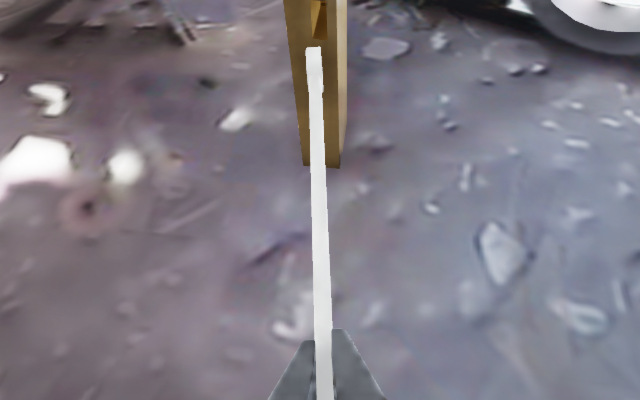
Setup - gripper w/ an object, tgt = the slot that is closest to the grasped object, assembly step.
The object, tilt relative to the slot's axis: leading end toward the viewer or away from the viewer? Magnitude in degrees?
Away, 2°
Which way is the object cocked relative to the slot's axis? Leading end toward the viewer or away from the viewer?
Away
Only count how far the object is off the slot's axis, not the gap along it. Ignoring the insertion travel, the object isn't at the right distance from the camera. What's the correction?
Bring it closer to the camera.
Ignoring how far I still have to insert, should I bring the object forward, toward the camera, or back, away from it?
I should bring it forward.
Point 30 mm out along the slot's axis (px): (306, 77)
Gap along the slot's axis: 12 mm
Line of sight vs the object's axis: 39°
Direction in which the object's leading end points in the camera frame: [-0.03, -0.83, 0.56]
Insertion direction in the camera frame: [0.14, -0.82, 0.55]
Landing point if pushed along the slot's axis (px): (318, 35)
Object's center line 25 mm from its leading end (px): (316, 105)
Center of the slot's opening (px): (319, 20)
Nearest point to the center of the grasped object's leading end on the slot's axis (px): (314, 41)
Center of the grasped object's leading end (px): (314, 56)
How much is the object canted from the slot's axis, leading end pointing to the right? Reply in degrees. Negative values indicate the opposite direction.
-9
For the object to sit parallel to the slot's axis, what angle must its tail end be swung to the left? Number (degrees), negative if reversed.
9
